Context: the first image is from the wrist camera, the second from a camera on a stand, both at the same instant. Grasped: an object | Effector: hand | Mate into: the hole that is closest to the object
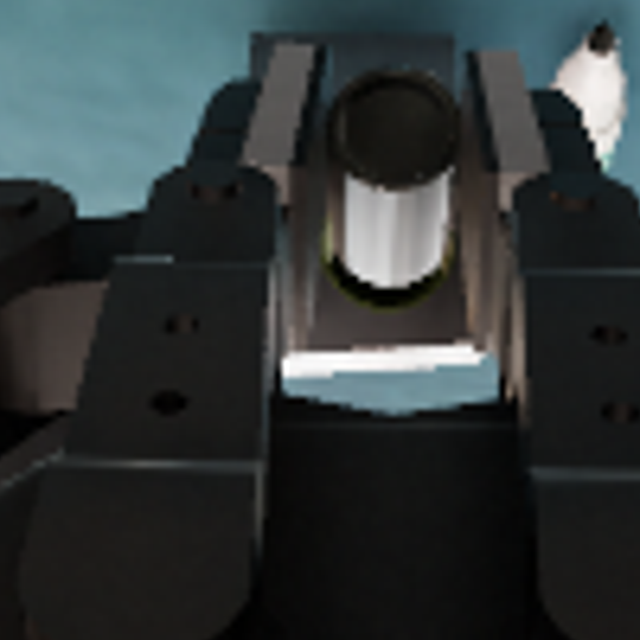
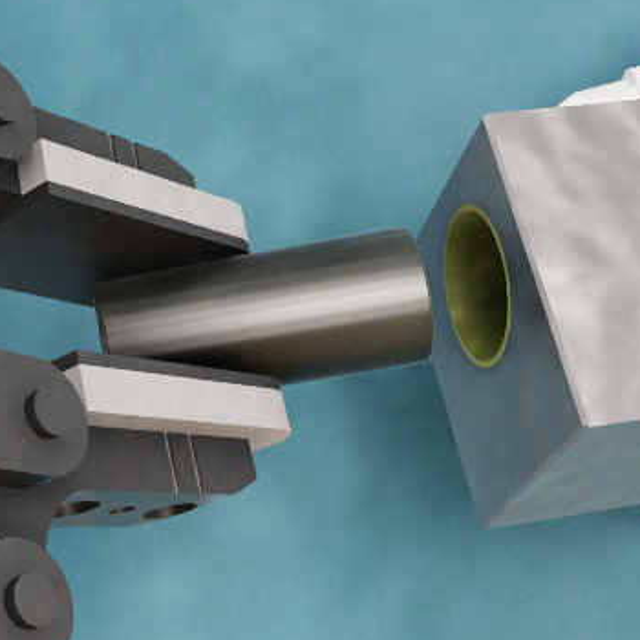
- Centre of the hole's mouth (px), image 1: [387, 244]
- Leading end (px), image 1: [390, 229]
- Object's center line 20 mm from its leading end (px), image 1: [392, 182]
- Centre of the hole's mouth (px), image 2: [475, 286]
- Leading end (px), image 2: [414, 294]
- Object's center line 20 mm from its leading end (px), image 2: [257, 321]
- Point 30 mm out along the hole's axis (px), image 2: [244, 314]
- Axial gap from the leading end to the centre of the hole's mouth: 7.8 mm
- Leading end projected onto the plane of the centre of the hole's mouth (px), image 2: [472, 287]
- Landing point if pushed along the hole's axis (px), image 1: [389, 238]
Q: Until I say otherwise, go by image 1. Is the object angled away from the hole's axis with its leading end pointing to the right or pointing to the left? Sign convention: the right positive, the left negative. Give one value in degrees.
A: 0
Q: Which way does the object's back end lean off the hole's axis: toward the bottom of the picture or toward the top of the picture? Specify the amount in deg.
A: Up, 7°
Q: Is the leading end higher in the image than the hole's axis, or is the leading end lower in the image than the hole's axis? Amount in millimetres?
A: Higher, 0.9 mm
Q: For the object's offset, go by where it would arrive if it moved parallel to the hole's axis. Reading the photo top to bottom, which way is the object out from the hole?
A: Toward the top
